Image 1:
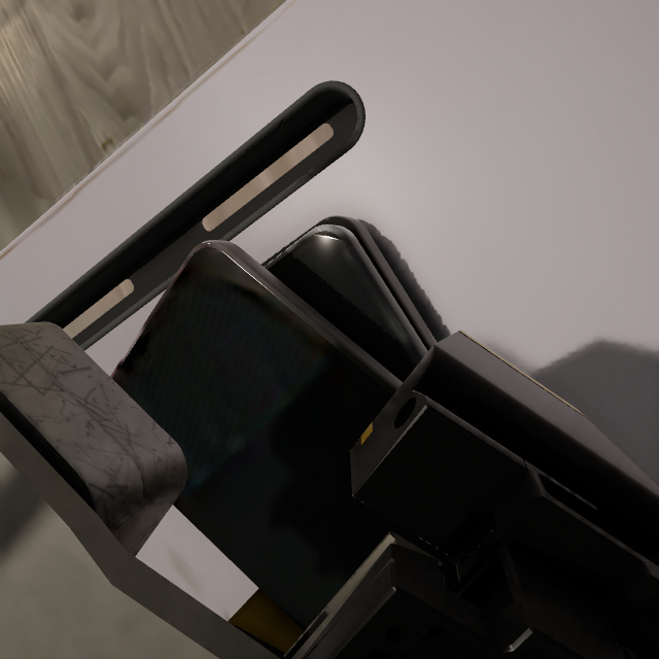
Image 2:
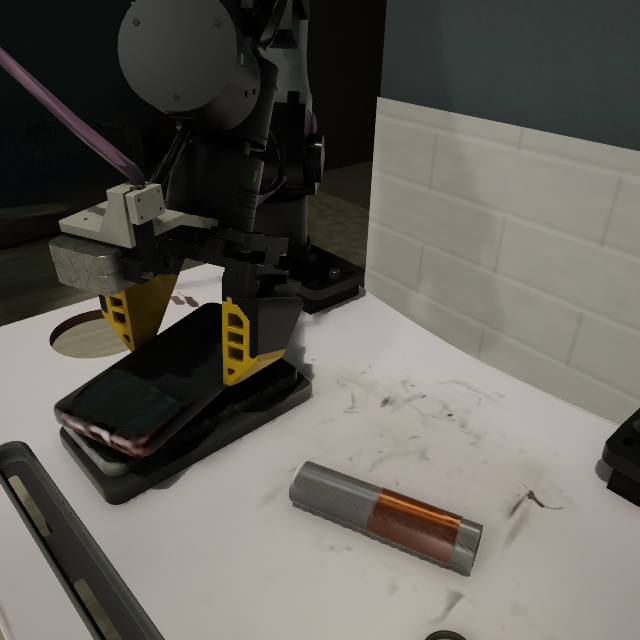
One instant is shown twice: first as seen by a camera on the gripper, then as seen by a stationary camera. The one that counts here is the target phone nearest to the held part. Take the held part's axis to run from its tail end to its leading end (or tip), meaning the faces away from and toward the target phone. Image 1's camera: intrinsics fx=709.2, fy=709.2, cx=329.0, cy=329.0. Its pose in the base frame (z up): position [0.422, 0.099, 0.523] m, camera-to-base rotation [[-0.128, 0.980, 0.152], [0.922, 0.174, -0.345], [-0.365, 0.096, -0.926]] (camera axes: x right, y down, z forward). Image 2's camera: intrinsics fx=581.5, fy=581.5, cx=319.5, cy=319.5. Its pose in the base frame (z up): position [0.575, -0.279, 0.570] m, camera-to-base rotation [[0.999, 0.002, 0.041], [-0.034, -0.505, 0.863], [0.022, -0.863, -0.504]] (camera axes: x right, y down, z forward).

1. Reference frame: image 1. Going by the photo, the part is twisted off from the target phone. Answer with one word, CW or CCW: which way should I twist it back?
CW
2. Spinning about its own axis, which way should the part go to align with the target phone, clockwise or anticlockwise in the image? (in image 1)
It should go clockwise.
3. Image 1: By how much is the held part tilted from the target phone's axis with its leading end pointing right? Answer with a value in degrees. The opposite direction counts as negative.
-1
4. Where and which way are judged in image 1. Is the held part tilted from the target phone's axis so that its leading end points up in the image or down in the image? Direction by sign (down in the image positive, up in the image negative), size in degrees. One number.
0
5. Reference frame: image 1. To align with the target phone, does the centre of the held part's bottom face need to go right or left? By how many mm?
Right, 0.4 mm
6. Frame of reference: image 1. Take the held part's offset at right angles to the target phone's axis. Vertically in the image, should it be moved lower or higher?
Lower
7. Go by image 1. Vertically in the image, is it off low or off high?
High
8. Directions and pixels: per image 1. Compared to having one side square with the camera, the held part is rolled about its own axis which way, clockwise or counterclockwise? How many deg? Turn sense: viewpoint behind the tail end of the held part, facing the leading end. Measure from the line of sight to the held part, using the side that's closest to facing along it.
Counterclockwise, 5°
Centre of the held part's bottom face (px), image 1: [353, 499]
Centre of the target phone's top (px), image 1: [371, 485]
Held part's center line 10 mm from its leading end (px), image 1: [341, 511]
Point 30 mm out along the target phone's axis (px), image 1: [335, 519]
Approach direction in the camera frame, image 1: [0.36, -0.10, 0.93]
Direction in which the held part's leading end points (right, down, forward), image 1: [0.35, -0.10, 0.93]
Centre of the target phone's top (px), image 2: [186, 389]
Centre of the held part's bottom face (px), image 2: [183, 372]
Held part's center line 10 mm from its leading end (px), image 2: [181, 359]
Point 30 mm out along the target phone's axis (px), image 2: [181, 353]
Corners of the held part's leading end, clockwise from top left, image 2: [48, 421], [209, 310], [288, 333], [143, 462]
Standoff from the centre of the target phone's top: 15.4 mm
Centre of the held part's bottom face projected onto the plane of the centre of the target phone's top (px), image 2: [185, 390]
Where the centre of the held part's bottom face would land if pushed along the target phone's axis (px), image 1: [370, 483]
